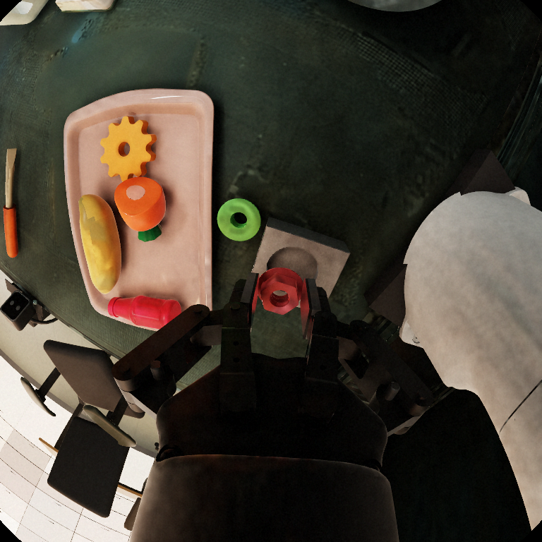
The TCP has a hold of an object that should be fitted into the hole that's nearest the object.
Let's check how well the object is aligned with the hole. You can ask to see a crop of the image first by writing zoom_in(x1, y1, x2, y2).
zoom_in(210, 210, 330, 330)
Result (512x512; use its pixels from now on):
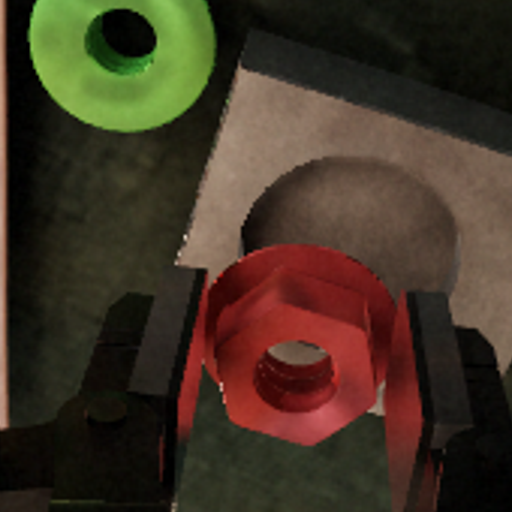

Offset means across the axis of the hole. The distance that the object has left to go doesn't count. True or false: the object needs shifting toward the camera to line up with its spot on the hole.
True

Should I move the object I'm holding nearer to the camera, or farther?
I should move it nearer.

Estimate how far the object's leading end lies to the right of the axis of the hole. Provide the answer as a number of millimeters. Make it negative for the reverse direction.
-8

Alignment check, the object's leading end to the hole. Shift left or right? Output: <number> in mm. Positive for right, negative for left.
8
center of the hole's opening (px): (349, 259)
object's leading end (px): (298, 333)
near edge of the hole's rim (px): (353, 155)
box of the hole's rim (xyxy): [237, 155, 460, 353]
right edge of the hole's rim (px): (460, 262)
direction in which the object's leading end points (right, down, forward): [0.05, -0.45, 0.89]
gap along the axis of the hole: 18 mm
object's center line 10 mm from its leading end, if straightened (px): (295, 367)
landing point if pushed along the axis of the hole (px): (302, 281)
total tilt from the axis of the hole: 1 deg
